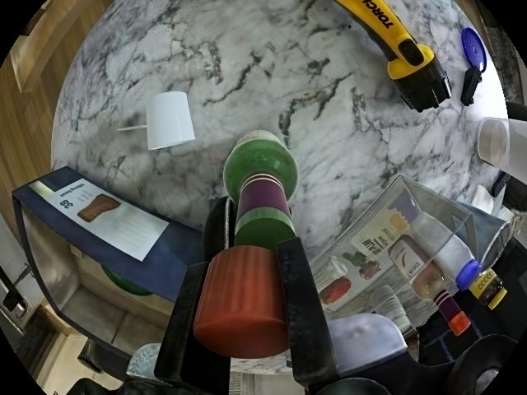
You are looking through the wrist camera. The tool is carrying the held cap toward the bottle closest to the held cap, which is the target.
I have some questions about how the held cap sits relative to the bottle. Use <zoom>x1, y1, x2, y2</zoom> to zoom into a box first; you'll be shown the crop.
<zoom>170, 180, 360, 370</zoom>
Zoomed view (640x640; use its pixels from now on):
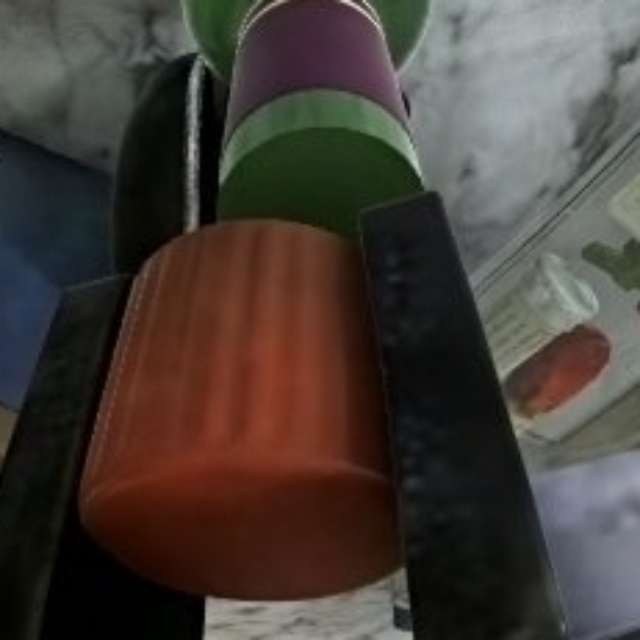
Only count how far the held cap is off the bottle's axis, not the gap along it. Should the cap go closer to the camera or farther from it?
Closer
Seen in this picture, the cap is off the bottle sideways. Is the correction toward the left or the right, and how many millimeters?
Toward the right, 5.3 mm
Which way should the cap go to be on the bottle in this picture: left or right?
right
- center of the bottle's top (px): [322, 220]
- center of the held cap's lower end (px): [265, 323]
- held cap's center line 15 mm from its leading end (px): [257, 468]
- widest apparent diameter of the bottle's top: 212 px
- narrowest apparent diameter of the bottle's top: 170 px
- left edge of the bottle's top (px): [214, 220]
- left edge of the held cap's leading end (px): [131, 318]
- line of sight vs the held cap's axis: 46.7°
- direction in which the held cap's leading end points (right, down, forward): [-0.02, -0.41, 0.91]
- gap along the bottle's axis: 10.2 mm
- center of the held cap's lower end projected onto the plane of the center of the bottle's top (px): [268, 250]
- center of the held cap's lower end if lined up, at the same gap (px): [327, 291]
